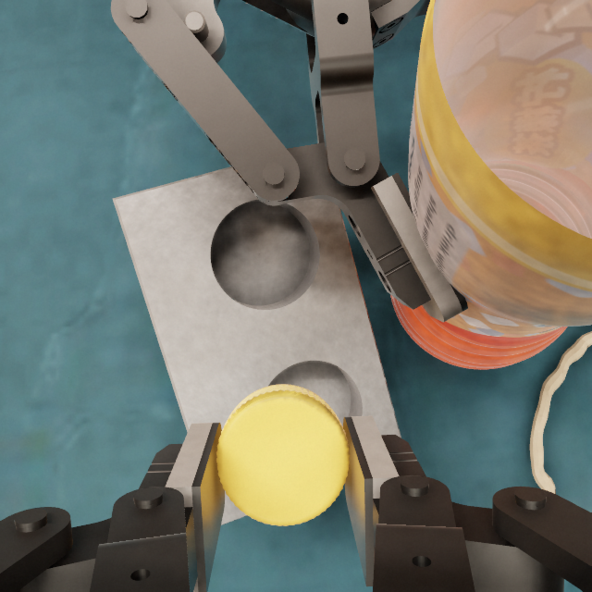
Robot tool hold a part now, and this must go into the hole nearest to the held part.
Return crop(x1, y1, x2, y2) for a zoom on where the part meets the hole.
crop(70, 240, 410, 580)
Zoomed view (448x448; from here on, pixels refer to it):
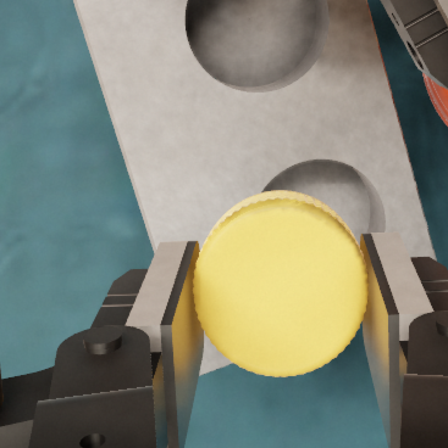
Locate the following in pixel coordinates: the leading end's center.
(280,270)
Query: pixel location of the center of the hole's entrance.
(318,228)
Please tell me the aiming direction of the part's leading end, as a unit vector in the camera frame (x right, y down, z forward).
[-0.02, 0.09, 1.00]
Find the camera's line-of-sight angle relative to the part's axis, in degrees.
8 deg
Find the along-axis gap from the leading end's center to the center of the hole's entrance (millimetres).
36.0 mm
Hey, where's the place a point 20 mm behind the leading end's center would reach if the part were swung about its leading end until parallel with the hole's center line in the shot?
(304,308)
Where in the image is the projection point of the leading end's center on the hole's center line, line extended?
(363,277)
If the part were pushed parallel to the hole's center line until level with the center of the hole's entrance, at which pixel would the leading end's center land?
(250,222)
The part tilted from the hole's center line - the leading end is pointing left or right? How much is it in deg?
Right, 11 deg
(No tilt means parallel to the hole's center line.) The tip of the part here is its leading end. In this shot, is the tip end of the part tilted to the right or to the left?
It's tilted to the right.
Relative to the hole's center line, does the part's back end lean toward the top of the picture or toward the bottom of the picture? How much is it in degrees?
Up, 10 deg
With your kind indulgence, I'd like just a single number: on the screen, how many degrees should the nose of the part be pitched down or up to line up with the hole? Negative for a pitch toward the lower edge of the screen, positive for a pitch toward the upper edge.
+10°
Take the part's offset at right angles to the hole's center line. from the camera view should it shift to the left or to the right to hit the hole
to the right
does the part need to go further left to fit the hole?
no
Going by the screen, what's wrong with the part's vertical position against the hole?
It's high
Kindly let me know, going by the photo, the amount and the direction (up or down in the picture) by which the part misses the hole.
Up, 2.5 mm
